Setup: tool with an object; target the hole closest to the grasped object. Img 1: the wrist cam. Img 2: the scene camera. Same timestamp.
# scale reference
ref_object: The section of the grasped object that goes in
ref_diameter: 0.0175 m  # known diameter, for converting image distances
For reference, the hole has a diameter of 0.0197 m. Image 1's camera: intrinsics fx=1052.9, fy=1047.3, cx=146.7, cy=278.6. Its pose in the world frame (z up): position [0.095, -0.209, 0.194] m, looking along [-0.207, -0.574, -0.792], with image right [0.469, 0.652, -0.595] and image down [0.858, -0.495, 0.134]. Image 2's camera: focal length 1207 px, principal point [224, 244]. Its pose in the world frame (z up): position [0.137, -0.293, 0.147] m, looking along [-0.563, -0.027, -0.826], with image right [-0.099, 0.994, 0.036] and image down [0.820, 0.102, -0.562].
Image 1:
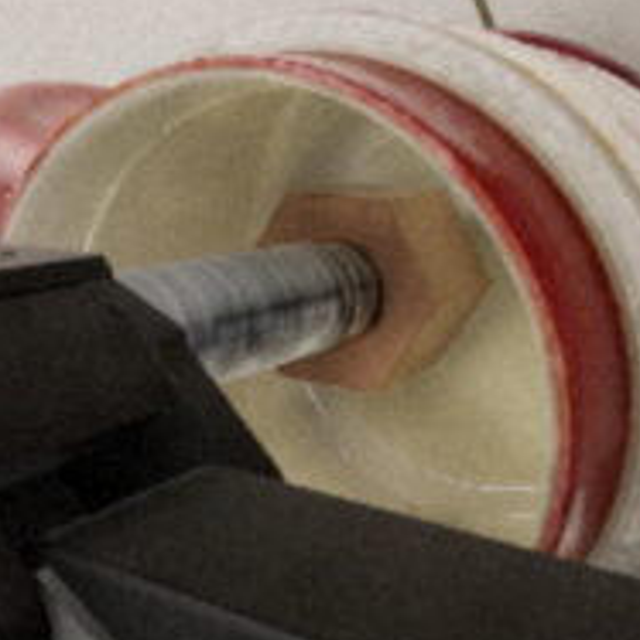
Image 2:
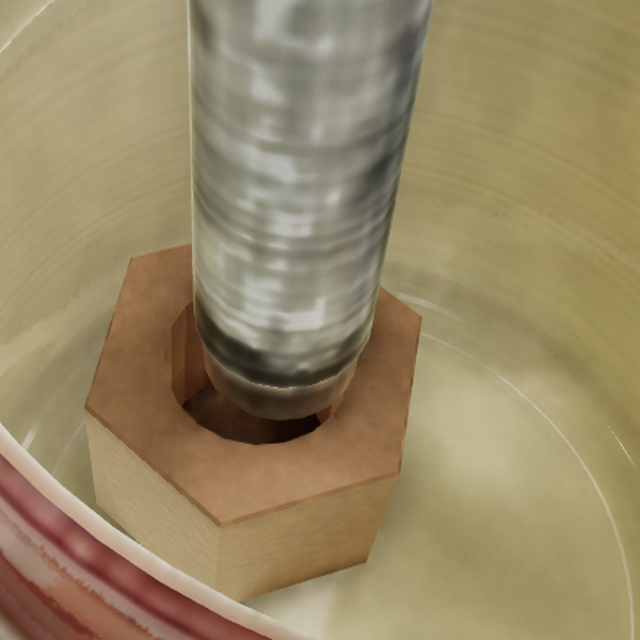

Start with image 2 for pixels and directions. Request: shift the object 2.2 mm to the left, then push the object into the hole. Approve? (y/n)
No. Swing the object's rear end 3° toward the viewer, pivoting on its leading end. Then make that move, and slide it straight in.
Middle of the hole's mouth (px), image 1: [329, 292]
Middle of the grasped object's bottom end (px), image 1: [338, 289]
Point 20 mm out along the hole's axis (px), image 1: [269, 311]
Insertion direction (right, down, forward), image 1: [0.60, -0.13, 0.79]
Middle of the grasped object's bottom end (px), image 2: [278, 361]
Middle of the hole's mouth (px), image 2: [258, 358]
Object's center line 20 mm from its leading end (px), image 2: [288, 245]
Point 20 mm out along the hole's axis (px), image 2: [271, 252]
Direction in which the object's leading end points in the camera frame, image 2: [-0.01, 0.60, 0.80]
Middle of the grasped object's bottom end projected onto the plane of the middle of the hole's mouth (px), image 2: [278, 365]
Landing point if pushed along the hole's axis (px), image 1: [340, 288]

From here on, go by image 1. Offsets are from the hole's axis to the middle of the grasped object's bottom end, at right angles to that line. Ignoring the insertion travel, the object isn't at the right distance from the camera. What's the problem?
It's too close to the camera.

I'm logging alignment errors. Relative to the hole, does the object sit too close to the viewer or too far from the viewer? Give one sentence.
It sits too close to the viewer.
